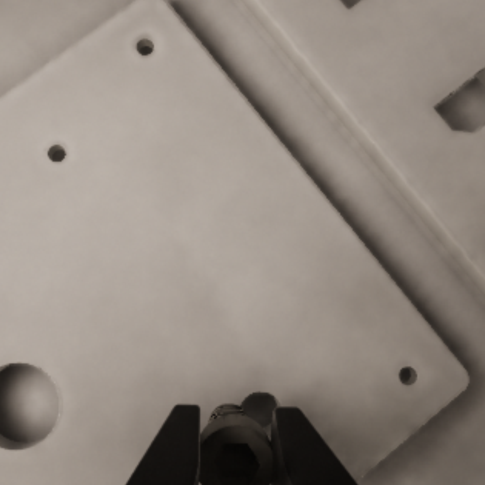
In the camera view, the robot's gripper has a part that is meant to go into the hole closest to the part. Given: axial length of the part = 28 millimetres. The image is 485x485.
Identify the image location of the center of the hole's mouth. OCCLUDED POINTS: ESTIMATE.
[260, 414]
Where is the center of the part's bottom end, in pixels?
[228, 423]
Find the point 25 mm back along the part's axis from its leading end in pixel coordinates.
[234, 459]
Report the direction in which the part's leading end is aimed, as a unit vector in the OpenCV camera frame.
[-0.03, 0.05, 1.00]
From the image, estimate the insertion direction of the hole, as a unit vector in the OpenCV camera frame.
[-0.03, 0.12, 0.99]
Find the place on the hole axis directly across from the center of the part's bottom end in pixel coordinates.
[262, 416]
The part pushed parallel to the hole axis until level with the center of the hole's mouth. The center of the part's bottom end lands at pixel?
[227, 420]
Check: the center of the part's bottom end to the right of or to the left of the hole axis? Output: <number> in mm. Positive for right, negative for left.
-7
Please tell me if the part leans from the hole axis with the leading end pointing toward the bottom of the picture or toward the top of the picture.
up
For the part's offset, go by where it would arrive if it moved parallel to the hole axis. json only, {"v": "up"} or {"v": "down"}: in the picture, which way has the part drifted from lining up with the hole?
{"v": "down"}
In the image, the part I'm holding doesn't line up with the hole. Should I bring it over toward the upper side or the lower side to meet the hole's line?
upper
